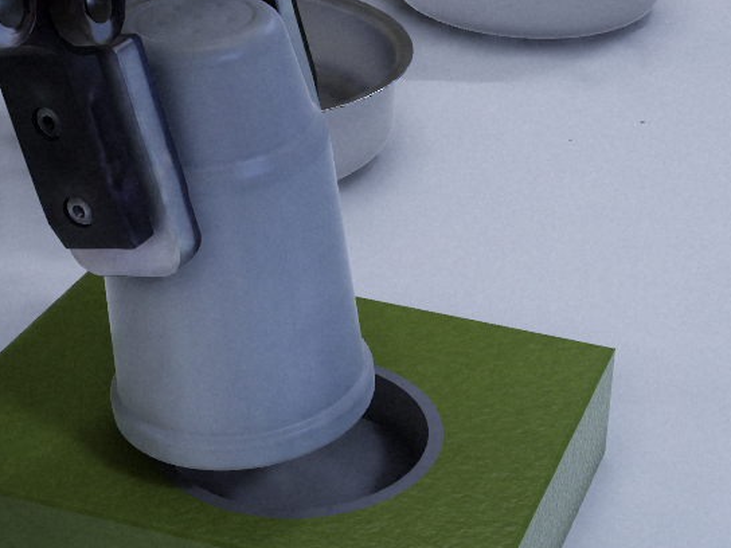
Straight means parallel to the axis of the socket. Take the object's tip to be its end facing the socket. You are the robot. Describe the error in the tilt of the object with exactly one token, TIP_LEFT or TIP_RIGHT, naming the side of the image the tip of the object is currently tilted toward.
TIP_RIGHT

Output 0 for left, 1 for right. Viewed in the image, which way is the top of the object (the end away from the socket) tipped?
0

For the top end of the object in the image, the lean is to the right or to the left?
left

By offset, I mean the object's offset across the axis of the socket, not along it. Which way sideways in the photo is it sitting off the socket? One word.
left
